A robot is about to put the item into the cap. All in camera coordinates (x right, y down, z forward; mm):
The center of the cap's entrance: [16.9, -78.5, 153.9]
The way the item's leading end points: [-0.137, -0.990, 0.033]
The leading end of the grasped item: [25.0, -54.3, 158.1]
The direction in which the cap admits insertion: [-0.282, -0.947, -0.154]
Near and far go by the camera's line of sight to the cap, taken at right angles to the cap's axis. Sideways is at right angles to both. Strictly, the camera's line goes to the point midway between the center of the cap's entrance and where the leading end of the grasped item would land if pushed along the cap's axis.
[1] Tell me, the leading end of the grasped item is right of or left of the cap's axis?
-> Right

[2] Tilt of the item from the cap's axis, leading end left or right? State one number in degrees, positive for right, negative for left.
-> +6

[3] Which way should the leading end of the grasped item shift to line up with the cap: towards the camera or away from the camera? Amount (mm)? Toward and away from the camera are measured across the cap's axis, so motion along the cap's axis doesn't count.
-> 0 mm

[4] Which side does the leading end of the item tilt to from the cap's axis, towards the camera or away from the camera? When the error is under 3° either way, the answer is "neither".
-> Away
